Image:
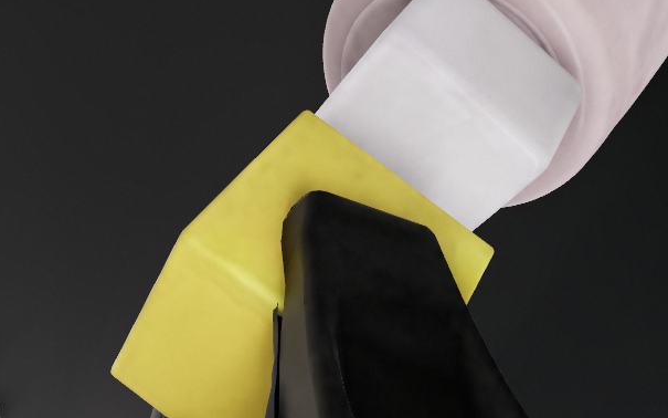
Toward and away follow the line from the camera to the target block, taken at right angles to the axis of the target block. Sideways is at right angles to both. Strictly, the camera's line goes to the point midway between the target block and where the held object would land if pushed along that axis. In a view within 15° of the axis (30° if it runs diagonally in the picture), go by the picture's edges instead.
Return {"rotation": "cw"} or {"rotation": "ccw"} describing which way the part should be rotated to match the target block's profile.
{"rotation": "cw"}
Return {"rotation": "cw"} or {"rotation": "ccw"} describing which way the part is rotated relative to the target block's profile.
{"rotation": "ccw"}
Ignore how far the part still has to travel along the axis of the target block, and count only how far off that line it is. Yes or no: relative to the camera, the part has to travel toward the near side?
Yes
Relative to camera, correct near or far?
Near
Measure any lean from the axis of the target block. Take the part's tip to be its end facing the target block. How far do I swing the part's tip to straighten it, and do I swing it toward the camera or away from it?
2°, toward the camera
